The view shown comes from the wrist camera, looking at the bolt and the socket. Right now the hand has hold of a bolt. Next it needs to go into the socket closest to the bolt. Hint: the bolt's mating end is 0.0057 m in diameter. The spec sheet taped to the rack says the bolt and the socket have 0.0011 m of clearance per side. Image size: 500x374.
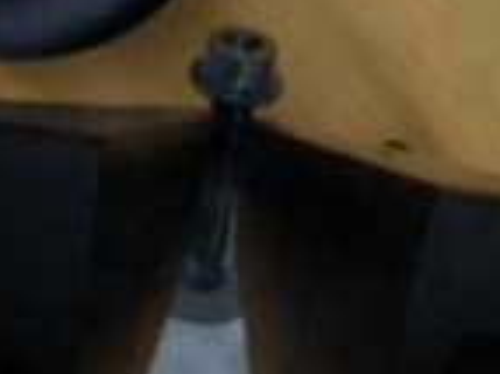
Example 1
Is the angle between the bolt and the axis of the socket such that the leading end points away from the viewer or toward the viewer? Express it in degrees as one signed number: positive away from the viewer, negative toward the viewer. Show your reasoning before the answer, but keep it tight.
If it were straight, the bolt would be seen about 46° from end-on
It's seen about 50° from end-on
Its tail end leans 50 - 46 = 4° away from the viewer, so its leading end points toward the viewer
So: -4
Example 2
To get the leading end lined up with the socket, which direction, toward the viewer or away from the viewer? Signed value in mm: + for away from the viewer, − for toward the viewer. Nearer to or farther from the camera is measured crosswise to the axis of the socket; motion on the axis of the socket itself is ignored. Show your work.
Leading end at (207, 252), socket at (201, 273)
Gap along the axis ≈ 2.7 mm
Pushed straight in, it lands at (204, 264)
Its miss has a component of 8.8 px away from the viewer
Scale that way ≈ 4.75 px/mm
Offset = 8.8 / 4.75 = 1.9 mm
So: -1.9
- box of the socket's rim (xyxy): [175, 254, 227, 292]
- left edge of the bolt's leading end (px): (188, 249)
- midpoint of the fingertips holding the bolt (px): (230, 139)
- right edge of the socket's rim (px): (227, 278)
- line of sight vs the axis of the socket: 45°
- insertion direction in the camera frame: [-0.15, 0.84, 0.53]
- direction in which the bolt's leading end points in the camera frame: [-0.15, 0.87, 0.47]
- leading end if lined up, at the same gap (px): (203, 260)
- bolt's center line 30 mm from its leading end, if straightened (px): (237, 90)
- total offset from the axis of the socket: 1.9 mm
